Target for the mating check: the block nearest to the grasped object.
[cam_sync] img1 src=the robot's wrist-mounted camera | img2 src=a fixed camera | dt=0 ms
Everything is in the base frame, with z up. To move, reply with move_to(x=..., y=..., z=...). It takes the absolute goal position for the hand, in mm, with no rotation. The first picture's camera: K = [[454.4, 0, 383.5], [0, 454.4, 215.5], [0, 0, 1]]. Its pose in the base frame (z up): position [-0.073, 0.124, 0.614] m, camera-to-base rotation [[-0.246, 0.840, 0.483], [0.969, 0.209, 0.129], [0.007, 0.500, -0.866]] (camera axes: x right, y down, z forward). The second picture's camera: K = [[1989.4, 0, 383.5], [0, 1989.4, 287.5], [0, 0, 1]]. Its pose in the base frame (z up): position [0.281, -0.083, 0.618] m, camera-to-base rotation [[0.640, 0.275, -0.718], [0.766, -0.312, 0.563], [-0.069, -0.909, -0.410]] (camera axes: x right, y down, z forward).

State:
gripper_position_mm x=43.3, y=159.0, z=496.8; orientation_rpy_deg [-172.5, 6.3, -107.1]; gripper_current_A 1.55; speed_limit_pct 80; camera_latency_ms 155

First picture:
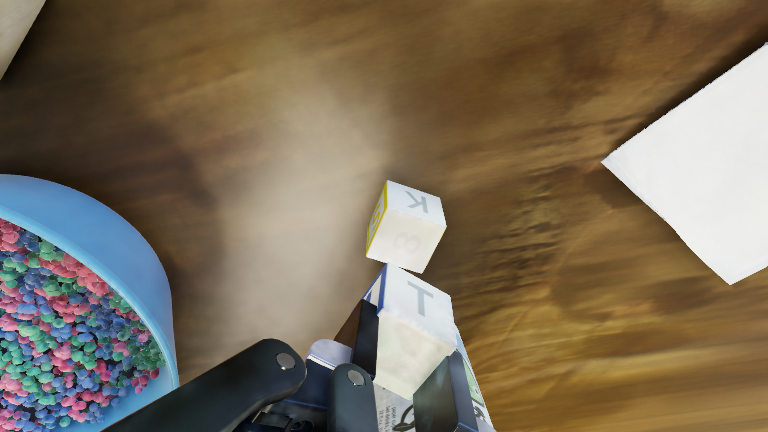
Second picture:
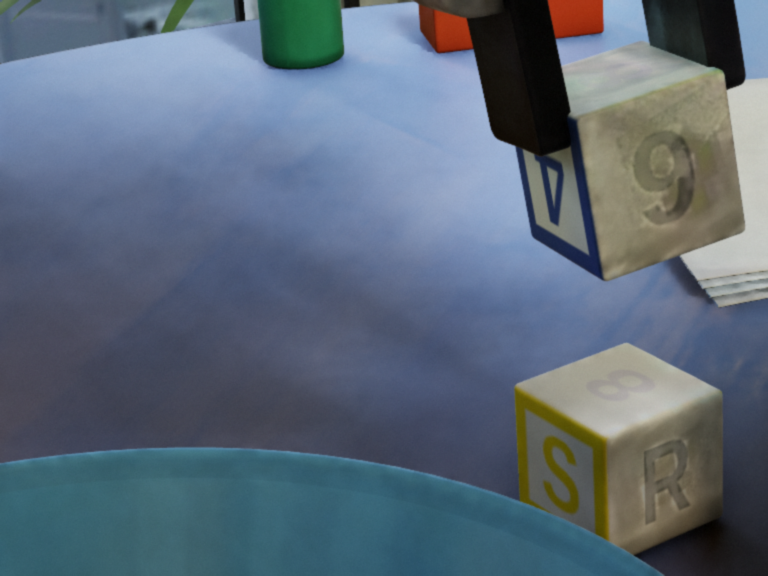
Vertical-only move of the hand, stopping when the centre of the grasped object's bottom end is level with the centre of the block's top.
move_to(x=43.3, y=159.0, z=462.1)
